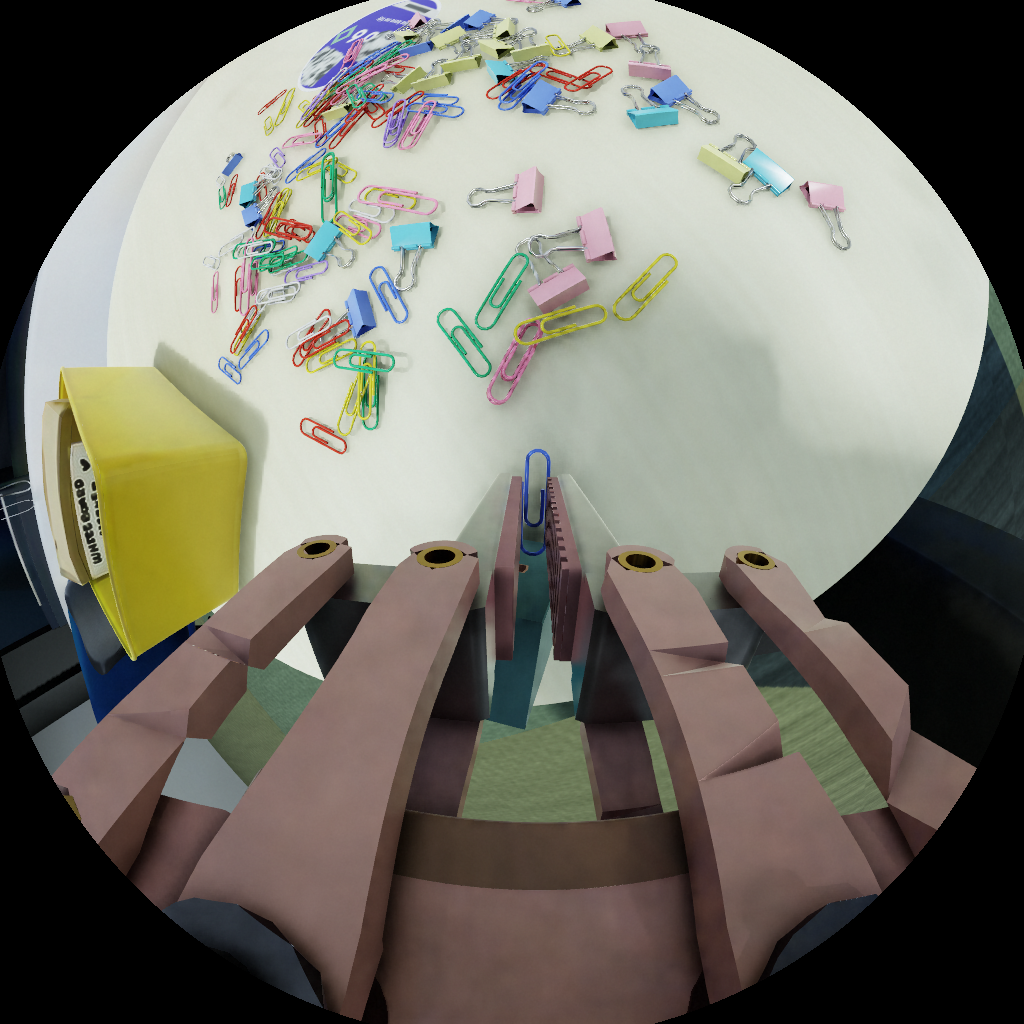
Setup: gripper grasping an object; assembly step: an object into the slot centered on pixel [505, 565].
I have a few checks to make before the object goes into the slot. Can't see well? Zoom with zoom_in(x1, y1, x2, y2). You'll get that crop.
zoom_in(480, 440, 650, 610)
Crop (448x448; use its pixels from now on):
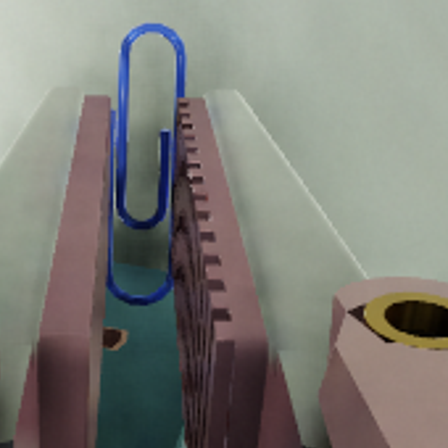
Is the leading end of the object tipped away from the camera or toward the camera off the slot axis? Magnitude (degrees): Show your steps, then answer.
Leading end at [138, 305]
30 mm back along its center line: [145, 54]
If it were straight, that would be at [166, 55]
The difference has a component of 0.3 px toward the camera
At about 1.19 px/mm, that's 0.3 / 1.19 = 0.3 mm
Its tail end leans asin(0.3 / 30) = 1° that way, so its leading end points away from the camera
=> away, 1°
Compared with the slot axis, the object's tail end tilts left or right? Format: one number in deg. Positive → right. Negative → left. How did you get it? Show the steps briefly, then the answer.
Leading end at [138, 305]
30 mm back along its center line: [145, 54]
If it were straight, that would be at [166, 55]
The difference has a component of 21.2 px left
At about 8.99 px/mm, that's 21.2 / 8.99 = 2.4 mm
Its tail end leans asin(2.4 / 30) = 5° that way, so its leading end points right
=> -5
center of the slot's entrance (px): [66, 329]
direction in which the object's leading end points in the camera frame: [-0.01, 0.96, 0.28]
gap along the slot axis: 4.1 mm
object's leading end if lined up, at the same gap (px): [69, 298]
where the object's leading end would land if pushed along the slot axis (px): [134, 336]
